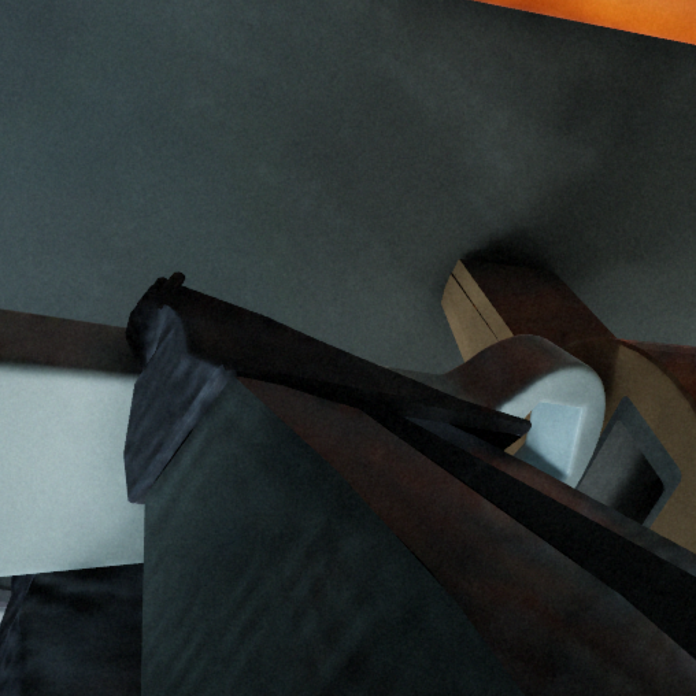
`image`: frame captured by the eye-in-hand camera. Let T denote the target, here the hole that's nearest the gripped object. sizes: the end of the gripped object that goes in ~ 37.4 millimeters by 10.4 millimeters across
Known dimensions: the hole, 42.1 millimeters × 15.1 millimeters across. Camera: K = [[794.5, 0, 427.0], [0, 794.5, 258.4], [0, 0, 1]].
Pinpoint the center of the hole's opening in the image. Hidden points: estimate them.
(586, 540)
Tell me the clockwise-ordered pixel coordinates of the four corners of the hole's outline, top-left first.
(618, 417), (666, 487), (556, 656), (523, 581)
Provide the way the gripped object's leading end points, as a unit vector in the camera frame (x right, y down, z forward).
[0.62, 0.20, 0.76]
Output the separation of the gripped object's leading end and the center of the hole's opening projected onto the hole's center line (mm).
3
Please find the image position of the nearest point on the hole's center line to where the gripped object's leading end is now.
(571, 540)
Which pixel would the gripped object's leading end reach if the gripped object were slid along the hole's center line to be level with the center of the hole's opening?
(577, 455)
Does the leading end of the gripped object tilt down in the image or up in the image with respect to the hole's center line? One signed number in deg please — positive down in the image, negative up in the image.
-2
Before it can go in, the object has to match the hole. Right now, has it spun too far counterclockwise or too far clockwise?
counterclockwise
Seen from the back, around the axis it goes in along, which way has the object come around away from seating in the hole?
Counterclockwise
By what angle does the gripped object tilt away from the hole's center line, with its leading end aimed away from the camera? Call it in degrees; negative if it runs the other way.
27
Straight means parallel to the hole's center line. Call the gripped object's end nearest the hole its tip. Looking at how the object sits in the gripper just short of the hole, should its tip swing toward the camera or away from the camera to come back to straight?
Its tip should swing 27° toward the camera.
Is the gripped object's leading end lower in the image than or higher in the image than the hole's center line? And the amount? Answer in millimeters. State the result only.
14 mm higher
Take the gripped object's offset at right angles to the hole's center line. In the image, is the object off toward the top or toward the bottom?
Top
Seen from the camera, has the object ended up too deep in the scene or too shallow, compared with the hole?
Too deep
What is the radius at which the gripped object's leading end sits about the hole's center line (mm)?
14
